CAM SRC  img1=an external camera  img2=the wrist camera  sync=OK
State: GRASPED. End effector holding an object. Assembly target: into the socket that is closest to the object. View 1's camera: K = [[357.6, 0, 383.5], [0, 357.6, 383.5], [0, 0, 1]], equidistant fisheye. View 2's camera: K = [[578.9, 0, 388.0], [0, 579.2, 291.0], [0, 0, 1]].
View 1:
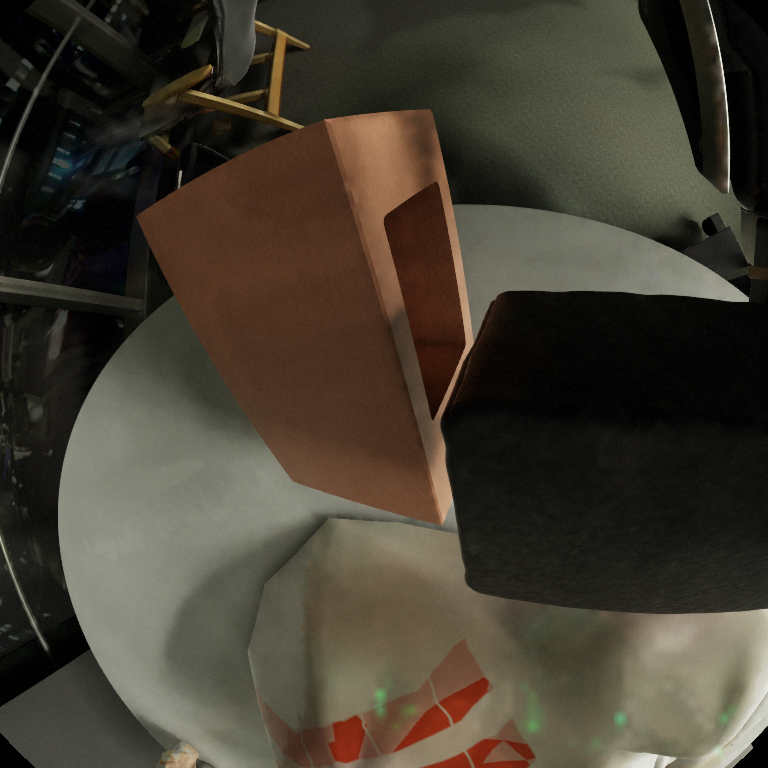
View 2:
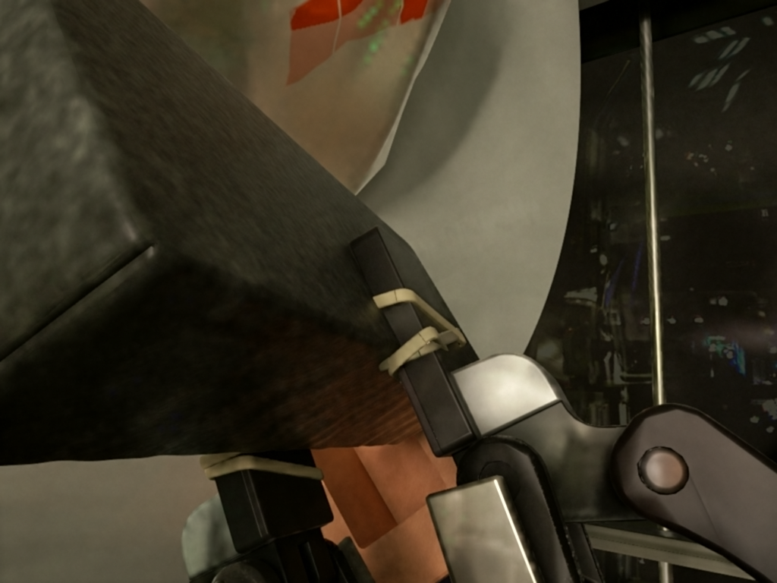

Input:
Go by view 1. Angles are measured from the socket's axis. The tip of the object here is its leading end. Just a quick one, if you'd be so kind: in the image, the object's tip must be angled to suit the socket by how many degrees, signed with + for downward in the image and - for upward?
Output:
-3°
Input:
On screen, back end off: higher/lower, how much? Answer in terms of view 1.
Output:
Higher, 3°
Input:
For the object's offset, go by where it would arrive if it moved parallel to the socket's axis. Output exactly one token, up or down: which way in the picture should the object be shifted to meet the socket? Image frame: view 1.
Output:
up
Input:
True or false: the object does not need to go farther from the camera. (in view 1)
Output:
False
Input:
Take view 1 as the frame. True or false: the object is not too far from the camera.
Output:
True
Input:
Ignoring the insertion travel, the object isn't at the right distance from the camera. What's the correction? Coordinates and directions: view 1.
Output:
Move it farther from the camera.
